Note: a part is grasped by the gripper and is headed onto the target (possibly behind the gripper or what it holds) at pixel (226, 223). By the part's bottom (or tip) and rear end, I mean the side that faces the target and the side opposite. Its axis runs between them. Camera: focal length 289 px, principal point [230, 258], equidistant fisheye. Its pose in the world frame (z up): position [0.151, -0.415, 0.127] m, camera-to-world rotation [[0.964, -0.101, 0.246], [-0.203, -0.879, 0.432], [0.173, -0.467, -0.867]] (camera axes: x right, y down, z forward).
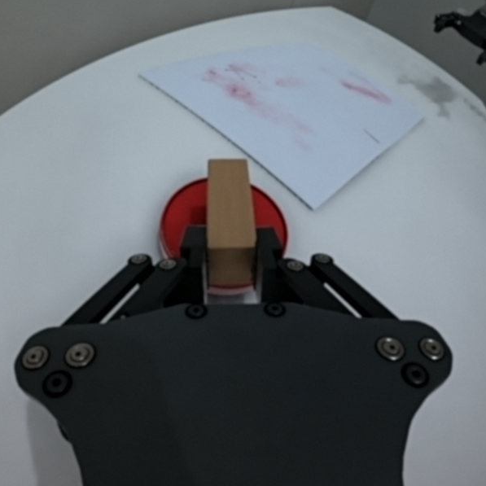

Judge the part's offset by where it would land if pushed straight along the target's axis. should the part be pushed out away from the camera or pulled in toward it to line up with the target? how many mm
pushed out away from the camera, 11 mm
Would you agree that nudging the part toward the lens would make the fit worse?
Yes
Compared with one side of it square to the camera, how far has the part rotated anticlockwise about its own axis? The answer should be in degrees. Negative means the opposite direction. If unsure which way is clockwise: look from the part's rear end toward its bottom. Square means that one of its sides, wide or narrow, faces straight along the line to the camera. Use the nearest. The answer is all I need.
4.0
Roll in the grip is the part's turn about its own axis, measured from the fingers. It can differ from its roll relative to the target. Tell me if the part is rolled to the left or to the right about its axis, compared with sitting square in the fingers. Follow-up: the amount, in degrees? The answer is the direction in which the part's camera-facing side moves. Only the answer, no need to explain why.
1.5° right
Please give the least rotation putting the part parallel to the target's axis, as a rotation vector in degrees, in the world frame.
[3, 8, 0]
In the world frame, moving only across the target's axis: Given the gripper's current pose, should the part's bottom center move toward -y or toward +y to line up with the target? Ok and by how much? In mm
11 mm +y
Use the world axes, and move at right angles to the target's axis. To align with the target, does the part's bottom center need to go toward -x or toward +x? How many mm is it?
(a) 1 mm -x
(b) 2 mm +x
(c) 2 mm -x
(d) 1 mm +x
b
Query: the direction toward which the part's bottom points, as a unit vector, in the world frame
[0.13, -0.06, -0.99]
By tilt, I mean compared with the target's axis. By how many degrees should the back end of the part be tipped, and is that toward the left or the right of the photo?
8.3°, toward the right.
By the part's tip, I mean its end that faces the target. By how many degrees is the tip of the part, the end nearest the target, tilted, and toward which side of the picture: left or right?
8.3° to the right
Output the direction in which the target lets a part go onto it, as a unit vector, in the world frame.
[0.00, 0.00, -1.00]
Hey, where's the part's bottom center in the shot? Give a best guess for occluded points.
[227, 240]
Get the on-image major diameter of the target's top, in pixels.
129
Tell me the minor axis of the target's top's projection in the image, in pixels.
105
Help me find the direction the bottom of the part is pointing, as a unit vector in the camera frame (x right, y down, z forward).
[-0.03, 0.50, 0.87]
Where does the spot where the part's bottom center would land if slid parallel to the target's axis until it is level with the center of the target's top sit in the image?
[226, 243]
